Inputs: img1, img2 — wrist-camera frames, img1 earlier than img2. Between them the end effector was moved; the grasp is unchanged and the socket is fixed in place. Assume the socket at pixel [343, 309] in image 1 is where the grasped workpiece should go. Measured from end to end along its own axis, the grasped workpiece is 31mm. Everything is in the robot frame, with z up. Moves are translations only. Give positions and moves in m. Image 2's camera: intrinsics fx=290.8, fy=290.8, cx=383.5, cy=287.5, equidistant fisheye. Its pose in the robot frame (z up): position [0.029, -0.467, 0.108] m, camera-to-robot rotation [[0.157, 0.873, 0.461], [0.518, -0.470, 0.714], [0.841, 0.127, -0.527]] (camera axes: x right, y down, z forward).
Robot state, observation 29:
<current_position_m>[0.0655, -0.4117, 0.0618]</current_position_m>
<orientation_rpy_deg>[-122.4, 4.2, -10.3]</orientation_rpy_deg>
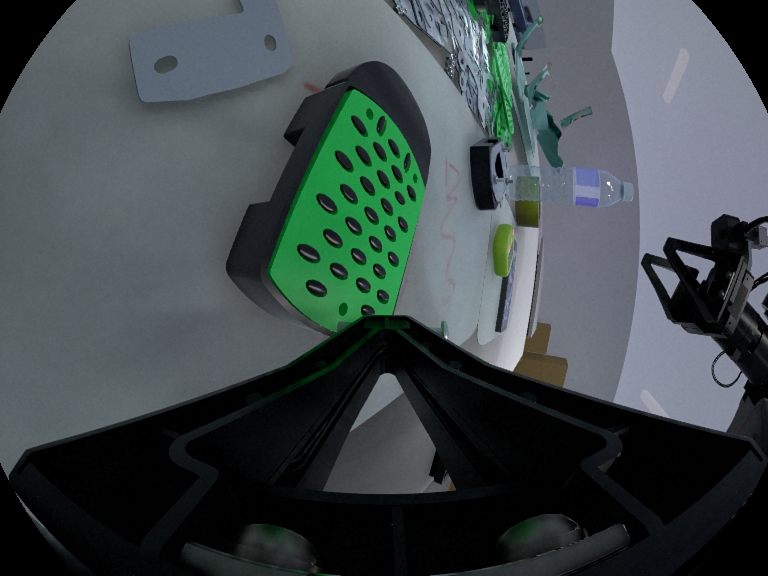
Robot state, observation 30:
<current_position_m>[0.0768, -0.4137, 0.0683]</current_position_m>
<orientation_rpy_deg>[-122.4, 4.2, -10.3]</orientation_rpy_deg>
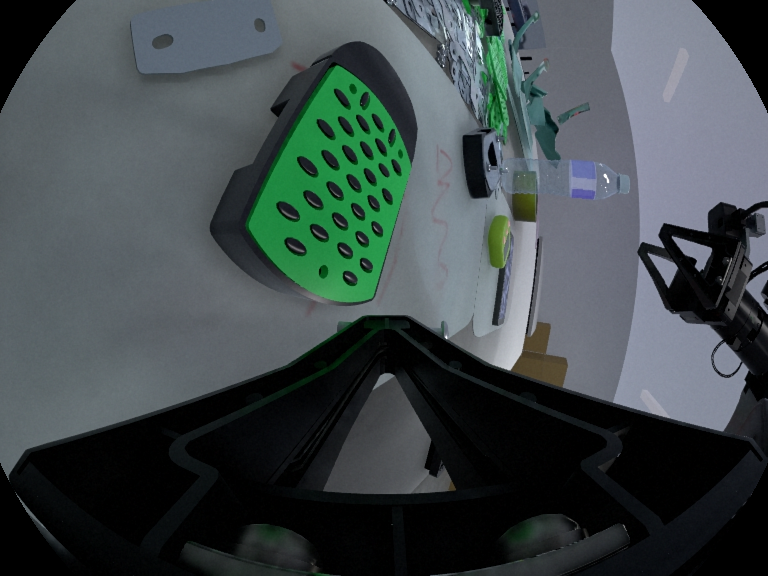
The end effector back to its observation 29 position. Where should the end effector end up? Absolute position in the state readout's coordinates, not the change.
[0.0655, -0.4117, 0.0618]

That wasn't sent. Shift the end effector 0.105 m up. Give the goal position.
[0.0768, -0.4137, 0.1733]
